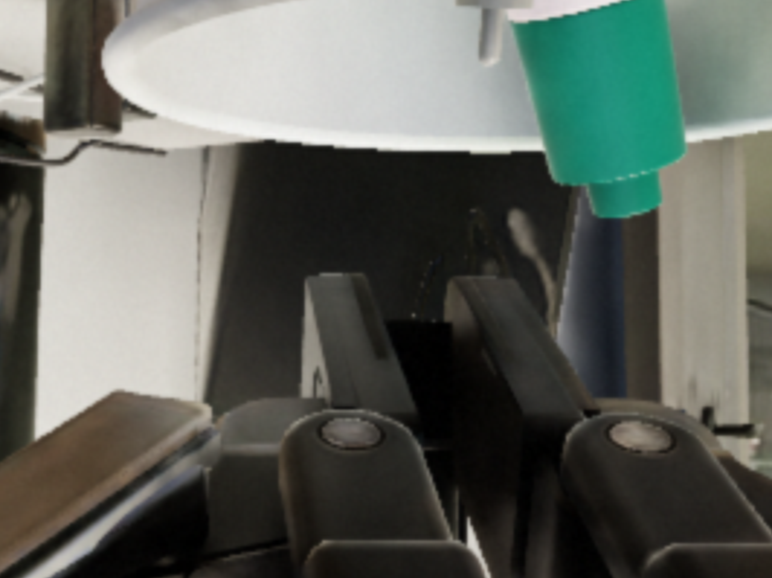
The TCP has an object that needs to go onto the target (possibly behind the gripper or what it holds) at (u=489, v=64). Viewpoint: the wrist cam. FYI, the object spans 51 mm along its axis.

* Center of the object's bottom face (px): [403, 323]
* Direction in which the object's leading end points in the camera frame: [0.01, -1.00, 0.10]
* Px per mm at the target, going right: 8.8
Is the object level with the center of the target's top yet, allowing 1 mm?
No
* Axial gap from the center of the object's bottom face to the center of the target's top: 30.8 mm
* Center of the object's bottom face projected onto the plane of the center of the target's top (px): [403, 60]
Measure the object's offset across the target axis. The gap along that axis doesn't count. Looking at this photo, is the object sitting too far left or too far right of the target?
It's sitting too far left.
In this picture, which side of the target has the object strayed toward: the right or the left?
It has strayed toward the left.
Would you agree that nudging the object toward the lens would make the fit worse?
Yes
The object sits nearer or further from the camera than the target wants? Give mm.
Nearer, 3.1 mm.
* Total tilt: 0.8°
